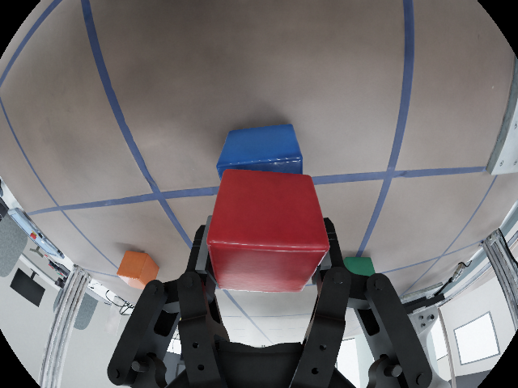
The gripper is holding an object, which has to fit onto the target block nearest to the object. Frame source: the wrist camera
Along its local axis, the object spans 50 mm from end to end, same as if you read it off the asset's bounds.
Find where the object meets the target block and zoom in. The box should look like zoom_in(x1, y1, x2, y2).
zoom_in(140, 110, 360, 330)
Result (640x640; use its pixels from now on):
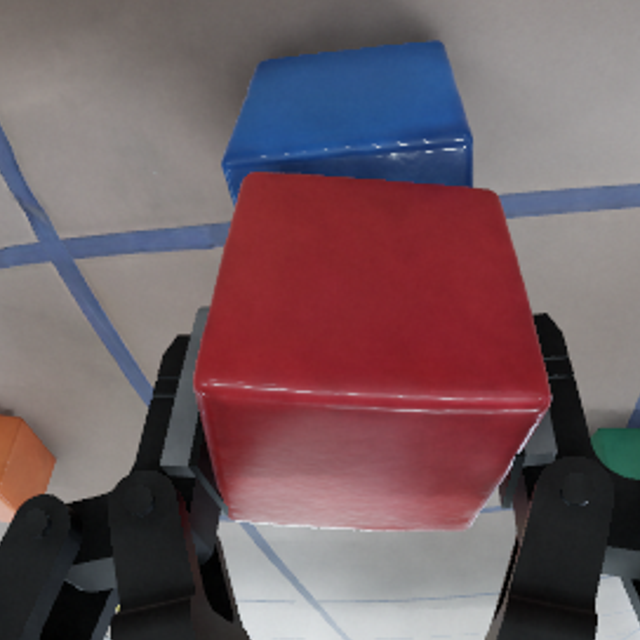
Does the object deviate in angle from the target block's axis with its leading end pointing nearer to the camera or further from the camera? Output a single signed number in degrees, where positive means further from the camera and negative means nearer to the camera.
0
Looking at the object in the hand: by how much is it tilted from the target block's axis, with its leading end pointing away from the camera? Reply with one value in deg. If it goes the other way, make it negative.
0
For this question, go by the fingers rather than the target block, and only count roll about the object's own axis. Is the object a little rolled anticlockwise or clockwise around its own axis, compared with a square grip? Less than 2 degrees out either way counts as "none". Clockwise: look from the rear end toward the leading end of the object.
Clockwise
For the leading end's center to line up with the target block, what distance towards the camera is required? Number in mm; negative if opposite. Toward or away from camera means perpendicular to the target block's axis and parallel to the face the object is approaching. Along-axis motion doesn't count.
4
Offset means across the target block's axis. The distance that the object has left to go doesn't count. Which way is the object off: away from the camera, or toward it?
away
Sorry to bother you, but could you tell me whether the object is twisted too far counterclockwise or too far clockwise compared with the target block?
Clockwise
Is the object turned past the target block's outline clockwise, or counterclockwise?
clockwise
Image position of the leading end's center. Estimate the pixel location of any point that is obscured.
[361, 267]
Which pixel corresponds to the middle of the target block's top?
[359, 245]
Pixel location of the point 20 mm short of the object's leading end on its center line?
[361, 339]
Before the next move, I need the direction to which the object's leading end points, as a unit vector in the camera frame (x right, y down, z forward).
[0.02, -0.66, 0.75]
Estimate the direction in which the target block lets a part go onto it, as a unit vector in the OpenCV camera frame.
[0.02, -0.67, 0.75]
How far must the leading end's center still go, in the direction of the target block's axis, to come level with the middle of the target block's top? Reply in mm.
2 mm
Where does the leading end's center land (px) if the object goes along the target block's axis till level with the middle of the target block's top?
[361, 260]
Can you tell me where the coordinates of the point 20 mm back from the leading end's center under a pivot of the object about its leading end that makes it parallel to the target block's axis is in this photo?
[361, 339]
